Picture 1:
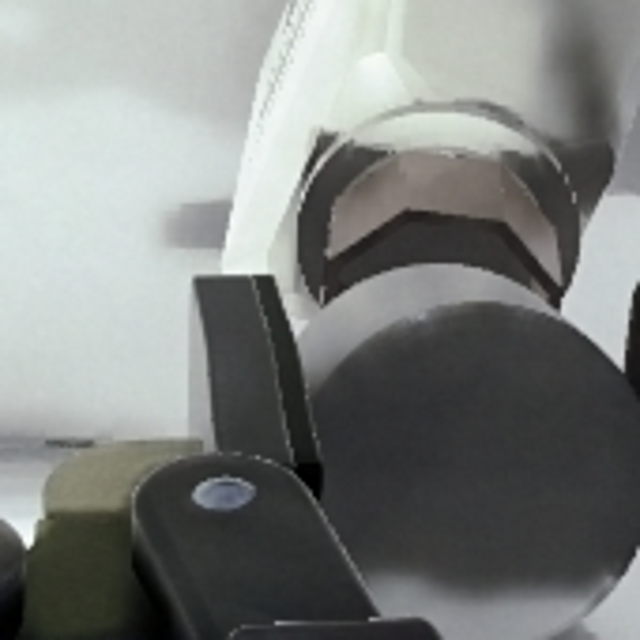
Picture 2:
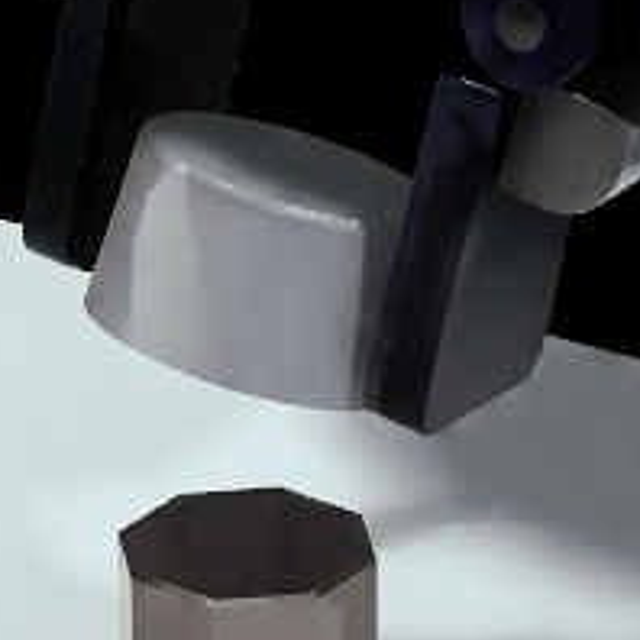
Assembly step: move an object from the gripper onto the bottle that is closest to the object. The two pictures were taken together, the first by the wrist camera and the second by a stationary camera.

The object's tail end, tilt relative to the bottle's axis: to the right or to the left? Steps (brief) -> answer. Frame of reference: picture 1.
Leading end at (435, 430)
10 mm back along its center line: (457, 459)
If it were straight, that would be at (435, 494)
The difference has a component of 21.8 px to the right
At about 11.96 px/mm, that's 21.8 / 11.96 = 1.8 mm
Its tail end leans asin(1.8 / 10) = 10° that way, so its leading end points to the left
Answer: right

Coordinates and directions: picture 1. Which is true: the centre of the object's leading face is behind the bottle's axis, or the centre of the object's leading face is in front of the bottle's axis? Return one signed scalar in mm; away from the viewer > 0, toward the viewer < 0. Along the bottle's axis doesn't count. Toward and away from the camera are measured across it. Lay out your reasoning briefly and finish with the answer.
Picture 1: leading end at (435, 430), bottle at (438, 320)
Picture 2: leading end at (240, 347), bottle at (246, 545)
Let g be the gap along the axis, d the offset away from picture 1's camera, and s the offset to the right in picture 1
s ≈ -0.4 mm
In picture 1 it looks 9.8 mm out along the axis: 0.49 g + 0.87 d = 9.8
In picture 2 it looks 18.3 mm out along the axis: 0.88 g - 0.42 d - 0.23 s = 18.3
Solving: g = 20.5 mm, d = -0.3 mm
Answer: -0.3

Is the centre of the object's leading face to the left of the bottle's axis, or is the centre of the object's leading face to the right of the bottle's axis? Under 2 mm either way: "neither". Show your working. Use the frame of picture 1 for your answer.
Leading end at (435, 430), bottle at (438, 320)
Gap along the axis ≈ 20.6 mm
Pushed straight on, it lands at (434, 317)
Its miss has a component of 3.9 px to the left
Scale that way ≈ 10.2 px/mm
Offset = 3.9 / 10.2 = 0.4 mm
Answer: neither

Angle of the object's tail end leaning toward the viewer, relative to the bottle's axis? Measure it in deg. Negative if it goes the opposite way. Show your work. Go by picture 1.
Leading end at (435, 430)
10 mm back along its center line: (457, 459)
If it were straight, that would be at (435, 494)
The difference has a component of 30.8 px toward the viewer
At about 9.93 px/mm, that's 30.8 / 9.93 = 3.1 mm
Its tail end leans asin(3.1 / 10) = 18° that way, so its leading end points away from the viewer
Answer: 18

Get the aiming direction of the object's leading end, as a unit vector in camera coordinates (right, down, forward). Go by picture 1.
[-0.04, -0.12, 0.99]

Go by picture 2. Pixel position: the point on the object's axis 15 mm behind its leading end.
(287, 197)

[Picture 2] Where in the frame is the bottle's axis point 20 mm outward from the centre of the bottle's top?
(242, 355)

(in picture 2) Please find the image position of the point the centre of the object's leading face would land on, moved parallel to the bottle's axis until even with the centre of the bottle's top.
(244, 543)
